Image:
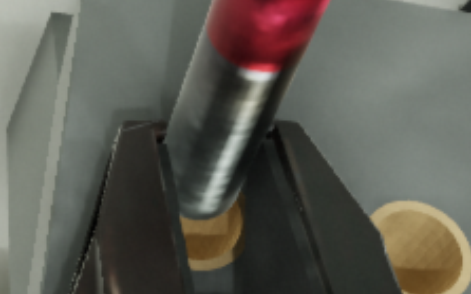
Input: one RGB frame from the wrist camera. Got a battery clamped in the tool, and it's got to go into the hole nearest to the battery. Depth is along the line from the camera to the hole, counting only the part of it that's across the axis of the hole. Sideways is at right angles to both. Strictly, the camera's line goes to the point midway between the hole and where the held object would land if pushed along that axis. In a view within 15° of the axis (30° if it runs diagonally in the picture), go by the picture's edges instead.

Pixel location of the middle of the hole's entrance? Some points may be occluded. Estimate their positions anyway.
(195, 216)
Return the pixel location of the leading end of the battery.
(193, 186)
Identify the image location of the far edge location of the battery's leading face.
(208, 154)
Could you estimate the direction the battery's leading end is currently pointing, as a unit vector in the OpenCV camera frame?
[-0.15, 0.57, 0.81]
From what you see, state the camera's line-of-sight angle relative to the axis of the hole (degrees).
29 degrees
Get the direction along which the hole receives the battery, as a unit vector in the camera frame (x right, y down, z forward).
[-0.14, 0.50, 0.85]
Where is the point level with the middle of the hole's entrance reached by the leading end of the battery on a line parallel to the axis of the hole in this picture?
(187, 198)
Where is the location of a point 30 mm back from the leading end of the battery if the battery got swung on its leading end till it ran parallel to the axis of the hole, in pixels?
(258, 43)
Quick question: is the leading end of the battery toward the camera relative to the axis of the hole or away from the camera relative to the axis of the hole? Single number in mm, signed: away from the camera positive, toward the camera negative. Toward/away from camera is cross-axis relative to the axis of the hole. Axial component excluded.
2
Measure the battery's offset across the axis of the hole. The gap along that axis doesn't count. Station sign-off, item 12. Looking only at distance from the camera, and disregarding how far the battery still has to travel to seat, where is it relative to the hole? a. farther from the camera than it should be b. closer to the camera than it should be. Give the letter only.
a
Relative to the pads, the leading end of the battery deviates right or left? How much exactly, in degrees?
0 degrees
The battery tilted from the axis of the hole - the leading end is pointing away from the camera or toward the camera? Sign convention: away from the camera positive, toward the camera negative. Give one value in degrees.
-4
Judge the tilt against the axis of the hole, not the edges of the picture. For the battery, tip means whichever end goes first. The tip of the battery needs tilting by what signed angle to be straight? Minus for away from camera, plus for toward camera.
-4°
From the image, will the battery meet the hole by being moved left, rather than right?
No
